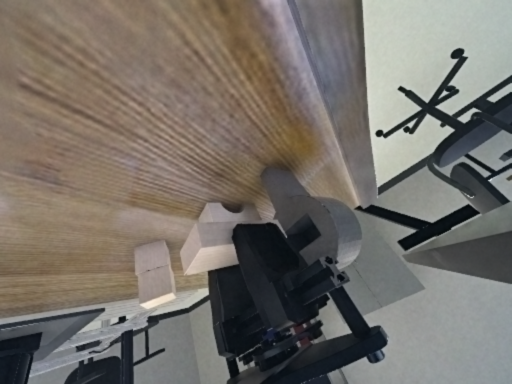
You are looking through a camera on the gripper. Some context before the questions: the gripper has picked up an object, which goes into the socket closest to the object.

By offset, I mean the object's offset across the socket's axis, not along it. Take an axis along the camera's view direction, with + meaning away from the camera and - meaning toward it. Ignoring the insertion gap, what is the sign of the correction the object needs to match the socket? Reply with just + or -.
-
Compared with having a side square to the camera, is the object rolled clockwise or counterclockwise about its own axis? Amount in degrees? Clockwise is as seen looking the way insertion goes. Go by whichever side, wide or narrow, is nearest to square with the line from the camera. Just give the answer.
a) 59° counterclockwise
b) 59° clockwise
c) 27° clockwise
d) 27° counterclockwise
d
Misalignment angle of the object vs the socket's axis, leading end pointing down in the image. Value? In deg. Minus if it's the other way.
0
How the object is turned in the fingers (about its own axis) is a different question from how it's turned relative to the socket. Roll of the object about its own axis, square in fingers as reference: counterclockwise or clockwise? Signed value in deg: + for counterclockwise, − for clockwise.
+1
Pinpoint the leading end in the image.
[271, 239]
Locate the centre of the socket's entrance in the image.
[299, 235]
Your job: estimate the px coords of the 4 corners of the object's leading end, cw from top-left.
[277, 219], [287, 236], [265, 258], [257, 241]
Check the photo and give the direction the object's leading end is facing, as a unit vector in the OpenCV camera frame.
[0.77, 0.06, 0.63]
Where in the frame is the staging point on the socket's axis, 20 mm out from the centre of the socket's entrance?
[282, 237]
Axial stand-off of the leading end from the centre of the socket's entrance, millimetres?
26.4 mm
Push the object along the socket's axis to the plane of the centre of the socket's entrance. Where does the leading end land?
[294, 236]
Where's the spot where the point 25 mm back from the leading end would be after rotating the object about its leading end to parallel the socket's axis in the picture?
[243, 243]
